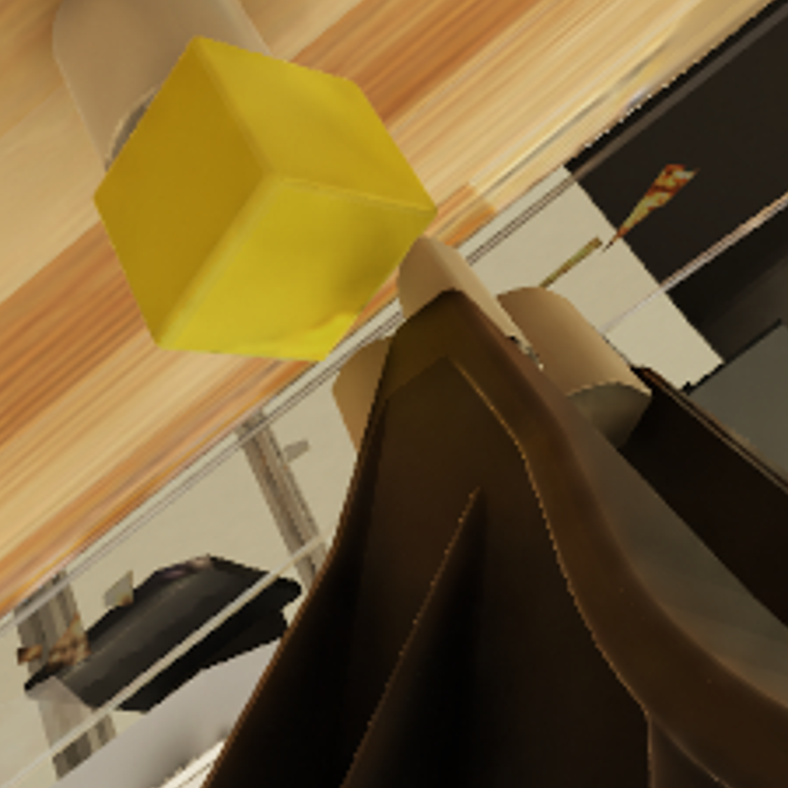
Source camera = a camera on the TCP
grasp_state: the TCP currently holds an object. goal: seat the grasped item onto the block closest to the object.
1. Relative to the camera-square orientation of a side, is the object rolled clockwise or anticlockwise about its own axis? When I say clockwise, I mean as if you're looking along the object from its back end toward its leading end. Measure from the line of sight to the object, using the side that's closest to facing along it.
anticlockwise
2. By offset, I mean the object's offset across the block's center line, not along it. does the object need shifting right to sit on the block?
no
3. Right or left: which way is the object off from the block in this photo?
It's off to the right.
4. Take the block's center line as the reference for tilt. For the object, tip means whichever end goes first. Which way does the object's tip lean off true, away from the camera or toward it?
Away
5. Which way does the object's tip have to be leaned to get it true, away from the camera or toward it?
Toward
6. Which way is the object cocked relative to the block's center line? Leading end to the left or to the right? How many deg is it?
0.8° right
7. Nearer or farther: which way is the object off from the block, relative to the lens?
Farther
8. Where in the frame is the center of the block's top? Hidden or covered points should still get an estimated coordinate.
[303, 281]
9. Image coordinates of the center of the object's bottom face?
[452, 345]
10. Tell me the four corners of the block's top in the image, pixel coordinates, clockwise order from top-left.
[277, 179], [444, 213], [325, 365], [155, 353]
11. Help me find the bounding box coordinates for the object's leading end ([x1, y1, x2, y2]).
[325, 230, 574, 452]
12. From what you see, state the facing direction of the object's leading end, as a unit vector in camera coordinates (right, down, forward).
[-0.27, -0.30, 0.92]
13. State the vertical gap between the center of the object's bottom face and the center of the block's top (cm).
1.31
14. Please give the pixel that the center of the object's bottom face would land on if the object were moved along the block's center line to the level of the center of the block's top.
[406, 272]
